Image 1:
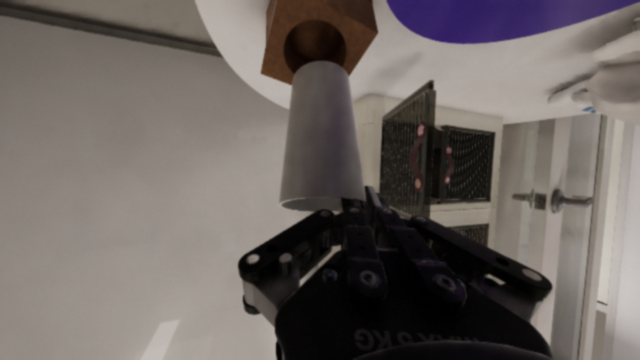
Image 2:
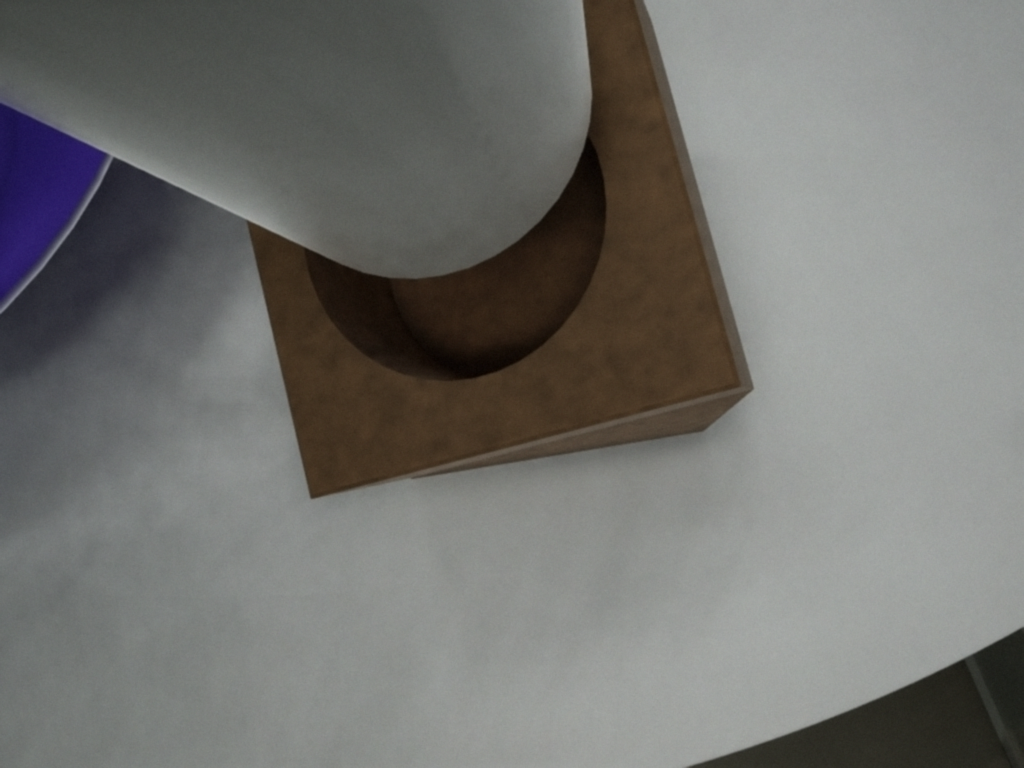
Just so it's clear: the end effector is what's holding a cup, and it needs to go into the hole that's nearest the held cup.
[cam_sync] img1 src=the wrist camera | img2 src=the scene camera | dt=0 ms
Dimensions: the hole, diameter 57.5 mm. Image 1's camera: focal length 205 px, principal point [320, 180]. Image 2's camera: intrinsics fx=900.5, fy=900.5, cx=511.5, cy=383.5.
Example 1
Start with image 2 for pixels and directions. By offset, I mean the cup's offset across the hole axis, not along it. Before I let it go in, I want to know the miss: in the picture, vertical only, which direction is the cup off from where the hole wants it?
Up
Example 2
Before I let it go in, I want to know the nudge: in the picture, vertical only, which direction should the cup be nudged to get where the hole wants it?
Down
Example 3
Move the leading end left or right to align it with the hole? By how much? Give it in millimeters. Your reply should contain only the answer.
Left, 5 mm
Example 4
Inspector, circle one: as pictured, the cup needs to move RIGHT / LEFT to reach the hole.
Left
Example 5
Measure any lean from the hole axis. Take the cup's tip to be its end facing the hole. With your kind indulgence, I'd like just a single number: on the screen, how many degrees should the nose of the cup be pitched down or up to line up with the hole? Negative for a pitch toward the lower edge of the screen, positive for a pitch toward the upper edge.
+6°
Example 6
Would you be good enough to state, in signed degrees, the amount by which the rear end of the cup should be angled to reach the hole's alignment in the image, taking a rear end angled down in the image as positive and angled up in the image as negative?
+6°
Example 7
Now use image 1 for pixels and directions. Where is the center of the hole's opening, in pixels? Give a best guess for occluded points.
[315, 55]
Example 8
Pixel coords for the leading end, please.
[320, 84]
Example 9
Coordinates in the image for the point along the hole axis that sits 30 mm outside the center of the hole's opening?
[314, 77]
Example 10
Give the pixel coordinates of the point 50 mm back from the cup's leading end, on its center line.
[321, 133]
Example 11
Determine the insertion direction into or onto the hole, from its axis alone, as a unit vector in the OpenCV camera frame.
[0.00, -0.90, 0.43]
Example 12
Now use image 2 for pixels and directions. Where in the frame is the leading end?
[418, 109]
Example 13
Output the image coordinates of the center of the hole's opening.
[446, 219]
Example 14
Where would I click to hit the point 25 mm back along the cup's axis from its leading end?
[357, 24]
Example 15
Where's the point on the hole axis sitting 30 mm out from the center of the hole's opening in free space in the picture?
[370, 180]
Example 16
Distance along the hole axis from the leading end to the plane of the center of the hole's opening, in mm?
25 mm
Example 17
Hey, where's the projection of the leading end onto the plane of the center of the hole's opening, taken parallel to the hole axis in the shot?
[474, 151]
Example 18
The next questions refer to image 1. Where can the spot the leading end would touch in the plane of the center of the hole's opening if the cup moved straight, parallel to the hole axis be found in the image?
[321, 66]
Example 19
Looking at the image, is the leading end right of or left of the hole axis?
Right
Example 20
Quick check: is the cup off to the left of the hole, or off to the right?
It's off to the right.
